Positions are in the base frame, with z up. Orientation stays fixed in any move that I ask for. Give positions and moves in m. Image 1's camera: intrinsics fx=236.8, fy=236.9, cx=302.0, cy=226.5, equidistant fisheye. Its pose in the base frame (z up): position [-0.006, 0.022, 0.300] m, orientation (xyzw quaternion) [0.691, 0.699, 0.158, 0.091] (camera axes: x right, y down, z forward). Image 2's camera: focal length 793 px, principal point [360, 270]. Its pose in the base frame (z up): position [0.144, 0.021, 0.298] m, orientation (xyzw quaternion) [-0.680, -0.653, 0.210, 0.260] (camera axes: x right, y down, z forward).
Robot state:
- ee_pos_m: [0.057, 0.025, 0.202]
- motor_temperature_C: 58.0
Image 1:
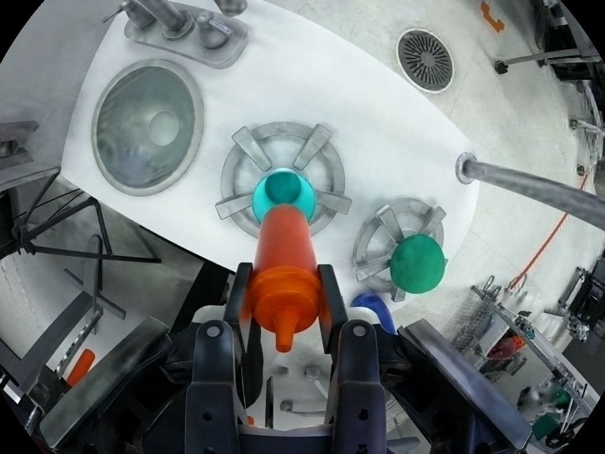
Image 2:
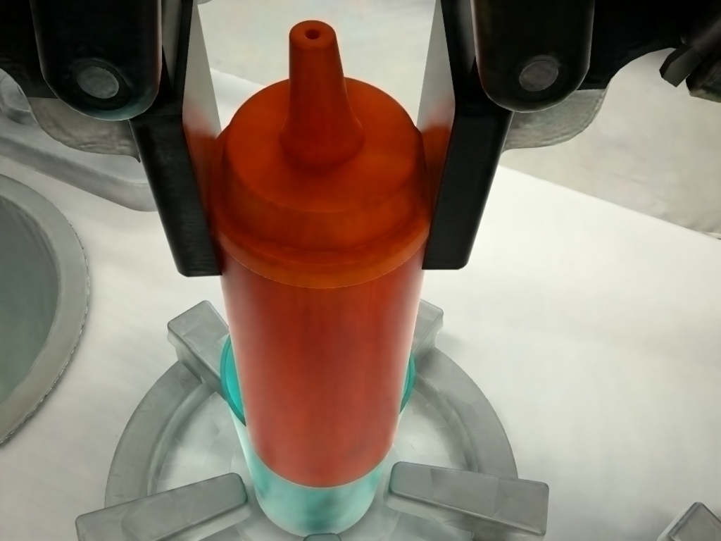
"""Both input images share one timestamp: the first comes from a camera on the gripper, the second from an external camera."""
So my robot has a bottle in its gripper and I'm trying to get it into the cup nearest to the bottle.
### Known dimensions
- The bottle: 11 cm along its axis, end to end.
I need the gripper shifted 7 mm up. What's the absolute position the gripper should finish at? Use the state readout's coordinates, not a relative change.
[0.057, 0.025, 0.209]
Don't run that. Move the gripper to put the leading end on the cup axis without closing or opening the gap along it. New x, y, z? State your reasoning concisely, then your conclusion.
Now at [0.057, 0.025, 0.202]
Move by [-0.017, 0.000, 0.000]
x: 0.057 - 0.017 = 0.040
y: 0.025 + 0.000 = 0.025
z: 0.202 + 0.000 = 0.202
Answer: [0.040, 0.025, 0.202]
